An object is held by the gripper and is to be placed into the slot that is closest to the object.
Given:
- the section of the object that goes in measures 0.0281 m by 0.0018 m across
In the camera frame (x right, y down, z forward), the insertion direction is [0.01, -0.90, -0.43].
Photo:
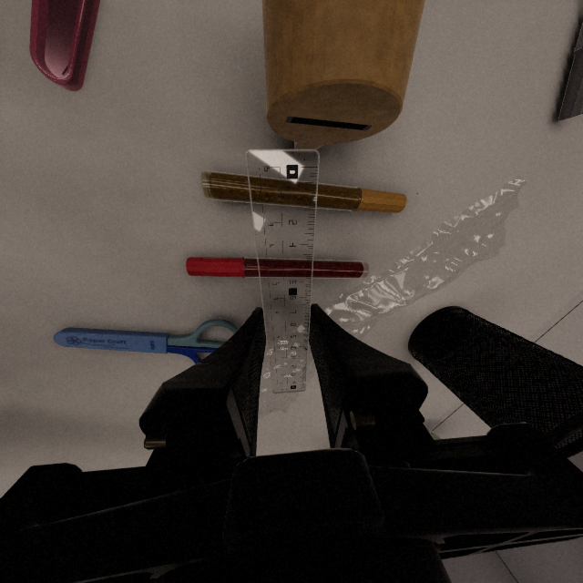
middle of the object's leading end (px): (282, 149)
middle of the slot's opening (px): (329, 123)
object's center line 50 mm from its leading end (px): (285, 272)
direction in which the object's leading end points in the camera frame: [-0.01, -0.86, -0.51]
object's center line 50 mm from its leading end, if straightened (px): (283, 275)
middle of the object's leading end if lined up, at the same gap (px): (327, 157)
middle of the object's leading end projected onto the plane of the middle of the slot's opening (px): (282, 110)
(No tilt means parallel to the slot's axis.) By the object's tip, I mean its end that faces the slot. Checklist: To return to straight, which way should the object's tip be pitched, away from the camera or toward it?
The tip should be pitched 5° away from the camera.
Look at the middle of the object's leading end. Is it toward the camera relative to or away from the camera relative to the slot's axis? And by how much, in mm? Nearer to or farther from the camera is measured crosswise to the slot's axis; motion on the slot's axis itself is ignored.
toward, 11.0 mm
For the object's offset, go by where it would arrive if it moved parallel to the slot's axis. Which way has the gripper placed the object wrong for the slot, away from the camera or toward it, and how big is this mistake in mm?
Toward the camera, 11.0 mm.
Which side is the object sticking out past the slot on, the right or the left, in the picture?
left
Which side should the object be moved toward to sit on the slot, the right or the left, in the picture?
right
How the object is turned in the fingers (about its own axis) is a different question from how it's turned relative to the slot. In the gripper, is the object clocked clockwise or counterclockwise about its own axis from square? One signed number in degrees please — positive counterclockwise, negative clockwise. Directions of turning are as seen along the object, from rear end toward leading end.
0
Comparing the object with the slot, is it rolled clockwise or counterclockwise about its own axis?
counterclockwise
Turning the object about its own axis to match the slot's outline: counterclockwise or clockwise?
clockwise
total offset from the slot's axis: 20.9 mm
